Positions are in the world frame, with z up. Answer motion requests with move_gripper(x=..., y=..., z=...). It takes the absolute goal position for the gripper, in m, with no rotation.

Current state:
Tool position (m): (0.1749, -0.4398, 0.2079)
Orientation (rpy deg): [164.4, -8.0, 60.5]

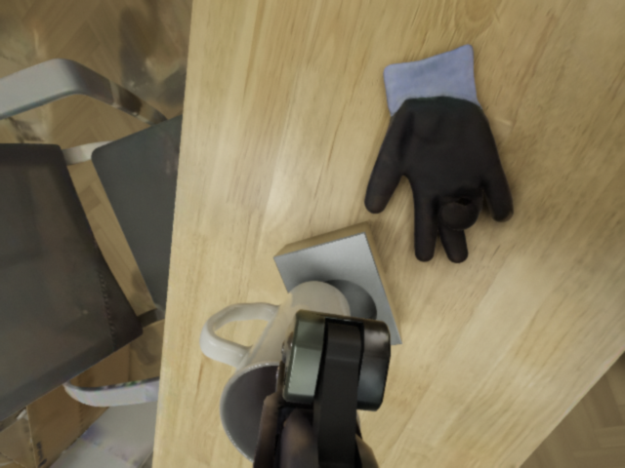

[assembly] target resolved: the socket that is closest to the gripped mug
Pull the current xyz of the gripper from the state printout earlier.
(0.1749, -0.4398, 0.2079)
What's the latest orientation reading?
[164.4, -8.0, 60.5]
